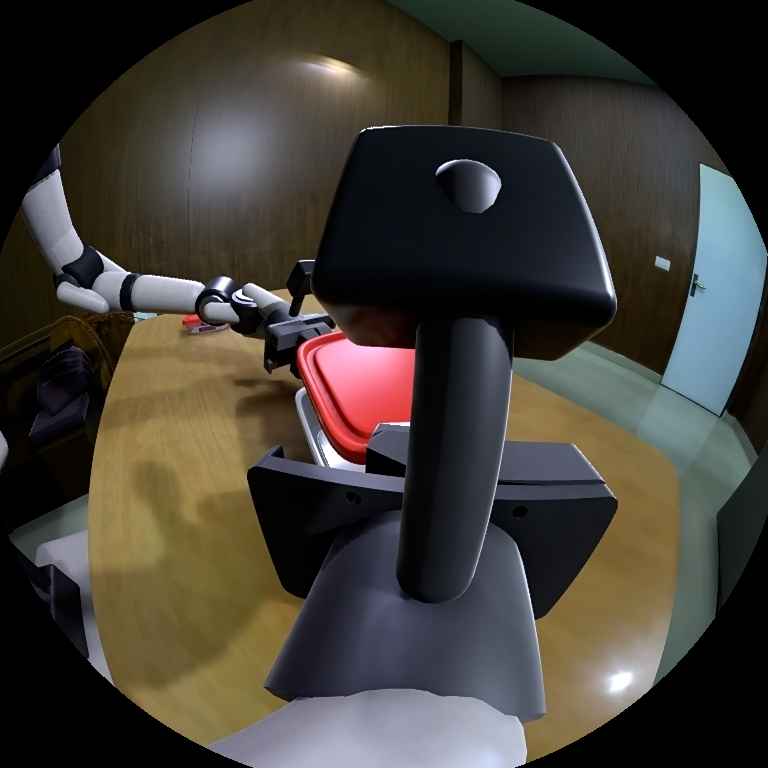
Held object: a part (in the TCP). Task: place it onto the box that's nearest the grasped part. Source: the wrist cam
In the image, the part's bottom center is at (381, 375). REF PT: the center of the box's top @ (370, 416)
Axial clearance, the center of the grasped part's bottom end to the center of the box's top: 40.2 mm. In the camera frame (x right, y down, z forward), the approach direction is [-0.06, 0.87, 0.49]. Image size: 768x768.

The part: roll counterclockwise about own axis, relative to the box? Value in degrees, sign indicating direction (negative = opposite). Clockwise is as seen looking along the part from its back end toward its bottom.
1

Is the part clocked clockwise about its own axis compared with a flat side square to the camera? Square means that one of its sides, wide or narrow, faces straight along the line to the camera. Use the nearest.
no

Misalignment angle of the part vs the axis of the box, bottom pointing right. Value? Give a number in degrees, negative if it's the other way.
4

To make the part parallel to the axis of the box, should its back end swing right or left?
right

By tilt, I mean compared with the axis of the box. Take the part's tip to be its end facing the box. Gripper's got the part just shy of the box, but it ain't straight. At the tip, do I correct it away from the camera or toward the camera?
Toward

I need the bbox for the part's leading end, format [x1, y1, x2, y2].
[290, 323, 503, 479]

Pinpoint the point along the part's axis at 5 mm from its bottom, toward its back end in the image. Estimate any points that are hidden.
(381, 370)

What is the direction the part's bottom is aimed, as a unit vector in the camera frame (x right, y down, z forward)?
[0.01, 0.79, 0.61]

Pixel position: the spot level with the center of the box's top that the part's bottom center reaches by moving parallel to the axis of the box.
(378, 416)

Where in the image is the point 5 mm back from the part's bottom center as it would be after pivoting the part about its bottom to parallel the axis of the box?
(381, 370)
